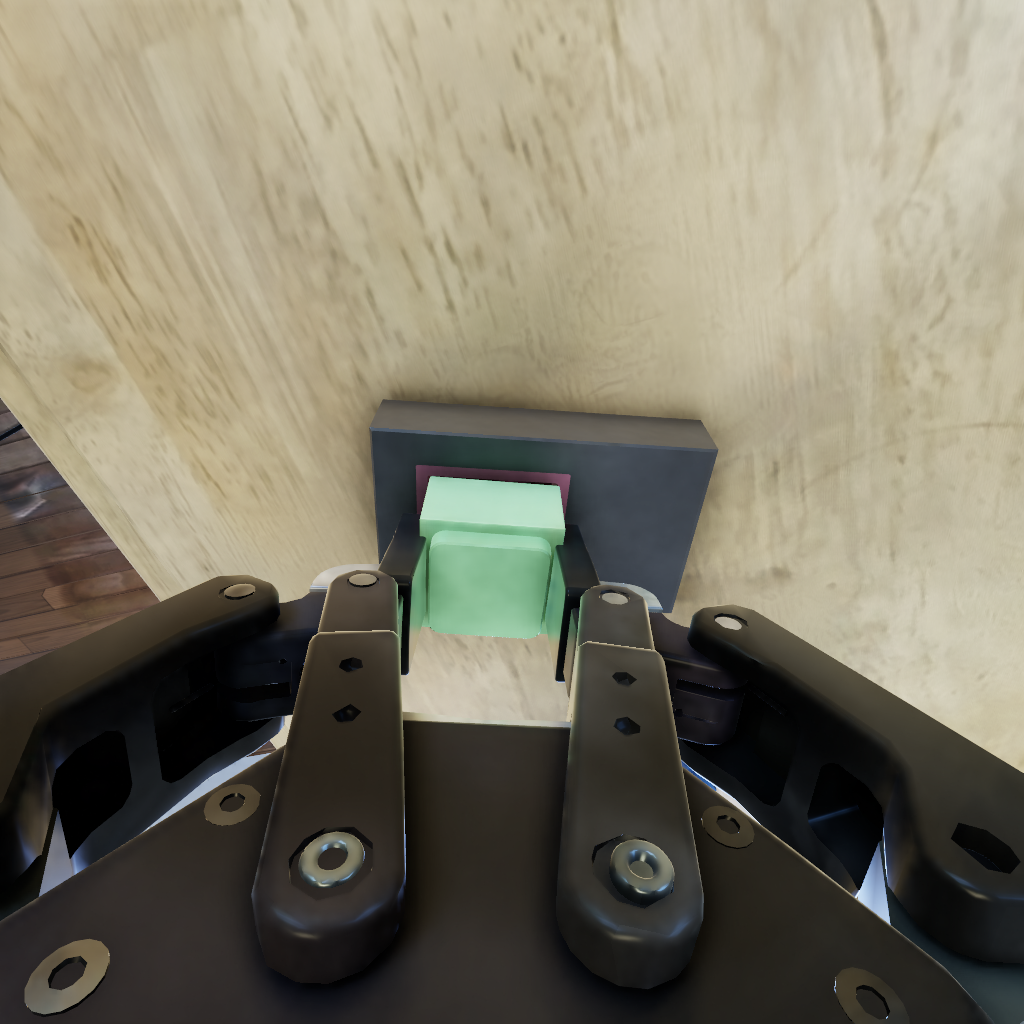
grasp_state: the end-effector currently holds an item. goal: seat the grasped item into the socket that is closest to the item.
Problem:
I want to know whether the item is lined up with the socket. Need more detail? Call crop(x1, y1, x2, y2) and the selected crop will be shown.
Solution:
crop(360, 410, 610, 660)
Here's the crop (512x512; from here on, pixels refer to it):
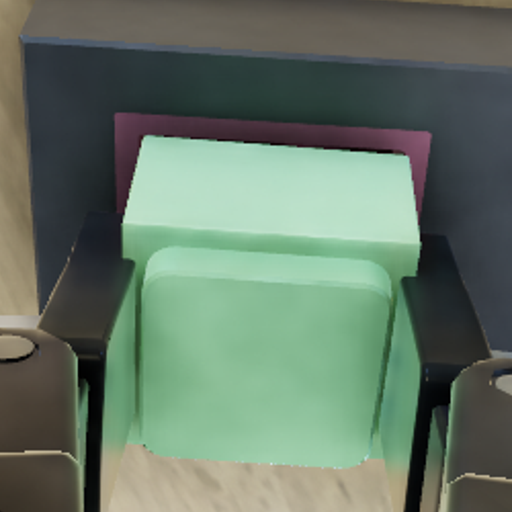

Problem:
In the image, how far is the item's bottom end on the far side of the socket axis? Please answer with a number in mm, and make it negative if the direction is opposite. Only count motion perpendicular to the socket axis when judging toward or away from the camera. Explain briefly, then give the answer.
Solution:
Leading end at [267, 253], socket at [266, 251]
Gap along the axis ≈ 2.9 mm
Pushed straight in, it lands at [268, 240]
Its miss has a component of 10.9 px to the near side
Scale that way ≈ 6.41 px/mm
Offset = 10.9 / 6.41 = 1.7 mm
Answer: -1.7

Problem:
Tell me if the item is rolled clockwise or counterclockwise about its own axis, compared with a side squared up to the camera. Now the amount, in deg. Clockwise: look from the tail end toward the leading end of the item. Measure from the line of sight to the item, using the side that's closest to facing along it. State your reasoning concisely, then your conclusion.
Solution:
Across its leading end, its midline runs from [141, 244] to [393, 262]
Square to the camera, that would run from [141, 247] to [393, 259]
So it's rolled about 1° clockwise
Answer: Clockwise, 1°
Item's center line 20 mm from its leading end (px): [262, 355]
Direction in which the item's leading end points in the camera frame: [0.00, -0.54, 0.84]
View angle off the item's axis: 35°
